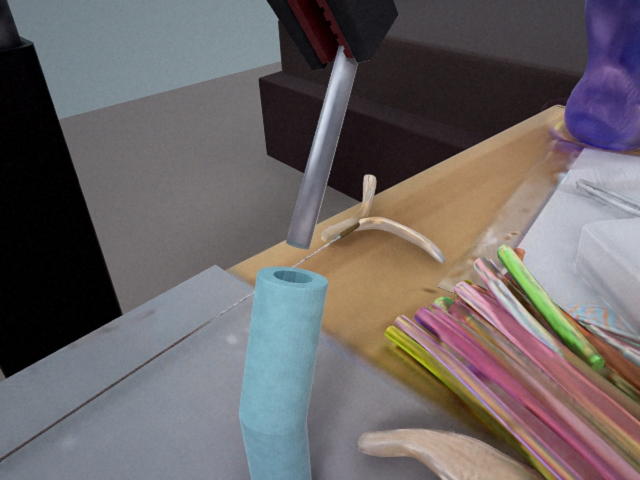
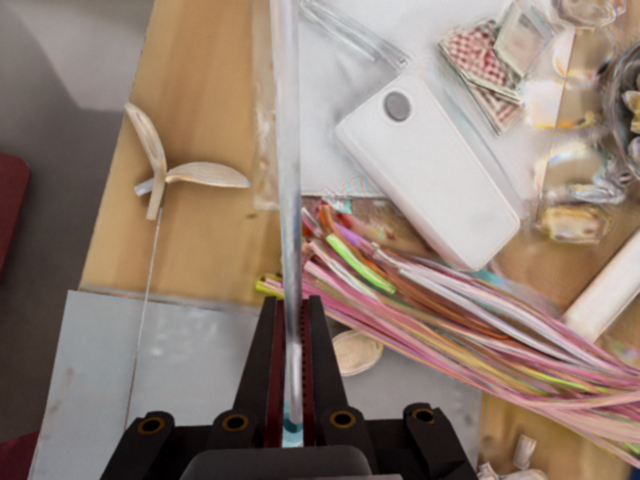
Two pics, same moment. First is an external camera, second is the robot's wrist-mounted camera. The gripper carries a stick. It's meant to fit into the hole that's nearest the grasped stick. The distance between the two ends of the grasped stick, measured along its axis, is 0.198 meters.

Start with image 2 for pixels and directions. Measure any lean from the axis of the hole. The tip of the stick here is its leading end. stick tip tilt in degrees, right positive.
10

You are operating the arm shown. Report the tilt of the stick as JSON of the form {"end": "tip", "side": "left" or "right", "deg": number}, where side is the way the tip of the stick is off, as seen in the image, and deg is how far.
{"end": "tip", "side": "right", "deg": 10}

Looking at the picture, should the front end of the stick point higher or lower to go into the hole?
higher

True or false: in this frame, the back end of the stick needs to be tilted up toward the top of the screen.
False

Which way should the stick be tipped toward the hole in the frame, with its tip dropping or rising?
rising
